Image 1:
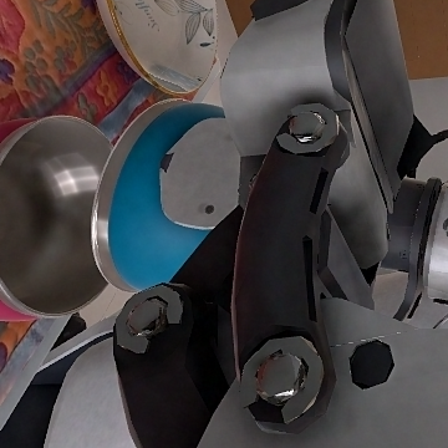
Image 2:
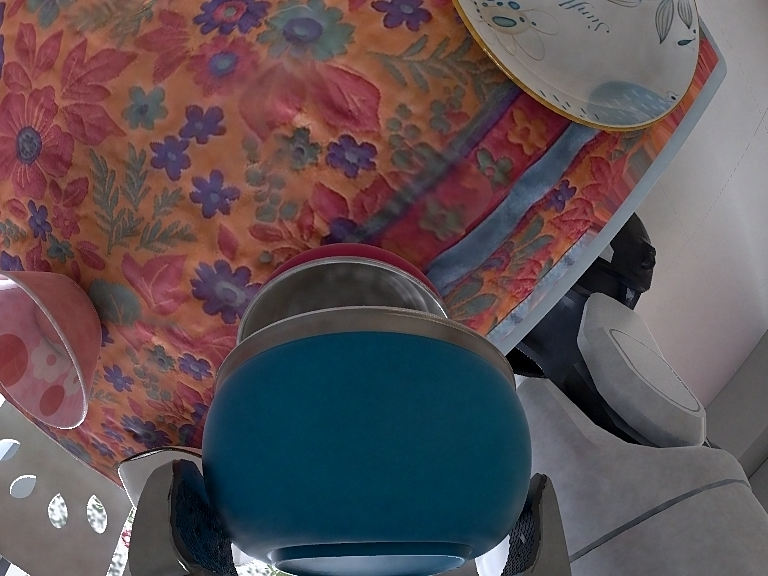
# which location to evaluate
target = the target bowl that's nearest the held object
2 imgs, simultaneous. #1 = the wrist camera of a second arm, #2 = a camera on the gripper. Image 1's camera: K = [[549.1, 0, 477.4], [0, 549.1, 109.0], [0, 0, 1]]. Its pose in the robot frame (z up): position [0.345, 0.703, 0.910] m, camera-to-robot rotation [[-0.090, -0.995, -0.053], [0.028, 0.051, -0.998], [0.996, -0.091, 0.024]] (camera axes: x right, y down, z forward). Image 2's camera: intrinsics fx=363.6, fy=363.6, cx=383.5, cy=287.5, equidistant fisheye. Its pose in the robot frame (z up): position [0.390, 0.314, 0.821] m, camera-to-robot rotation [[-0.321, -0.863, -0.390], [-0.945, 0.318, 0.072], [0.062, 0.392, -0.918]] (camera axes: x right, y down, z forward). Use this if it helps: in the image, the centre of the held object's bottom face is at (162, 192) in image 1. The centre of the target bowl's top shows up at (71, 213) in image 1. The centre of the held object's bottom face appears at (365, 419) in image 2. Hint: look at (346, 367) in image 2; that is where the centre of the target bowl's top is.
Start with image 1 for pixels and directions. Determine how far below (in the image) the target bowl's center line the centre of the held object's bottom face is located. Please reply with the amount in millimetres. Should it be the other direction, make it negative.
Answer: -7.5
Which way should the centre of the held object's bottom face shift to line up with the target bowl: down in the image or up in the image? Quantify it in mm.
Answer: Down, 7.5 mm
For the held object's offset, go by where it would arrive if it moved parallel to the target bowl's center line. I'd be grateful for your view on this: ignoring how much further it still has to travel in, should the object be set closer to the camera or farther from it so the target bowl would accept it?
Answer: closer
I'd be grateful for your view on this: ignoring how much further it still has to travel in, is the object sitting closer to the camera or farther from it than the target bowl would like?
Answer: farther
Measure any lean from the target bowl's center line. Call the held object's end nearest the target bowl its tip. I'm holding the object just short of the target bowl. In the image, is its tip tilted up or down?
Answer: Up
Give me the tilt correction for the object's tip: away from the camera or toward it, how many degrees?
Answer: Toward the camera, 2.8°
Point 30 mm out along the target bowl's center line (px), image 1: (120, 208)
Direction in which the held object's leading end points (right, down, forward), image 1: [-0.99, -0.14, 0.05]
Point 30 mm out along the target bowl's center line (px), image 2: (345, 404)
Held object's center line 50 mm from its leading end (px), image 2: (369, 539)
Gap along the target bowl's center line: 50.4 mm
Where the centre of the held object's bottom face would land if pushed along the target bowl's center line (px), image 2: (363, 352)
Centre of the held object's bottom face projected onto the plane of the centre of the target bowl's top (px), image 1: (83, 199)
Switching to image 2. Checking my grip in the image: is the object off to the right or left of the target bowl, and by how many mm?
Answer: Right, 8.8 mm
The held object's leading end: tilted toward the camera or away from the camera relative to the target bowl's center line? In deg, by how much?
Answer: Toward, 13.9 degrees
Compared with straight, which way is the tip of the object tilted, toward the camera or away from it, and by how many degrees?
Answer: Toward the camera, 13.9°
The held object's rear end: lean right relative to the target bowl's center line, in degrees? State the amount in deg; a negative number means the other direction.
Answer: 0.2
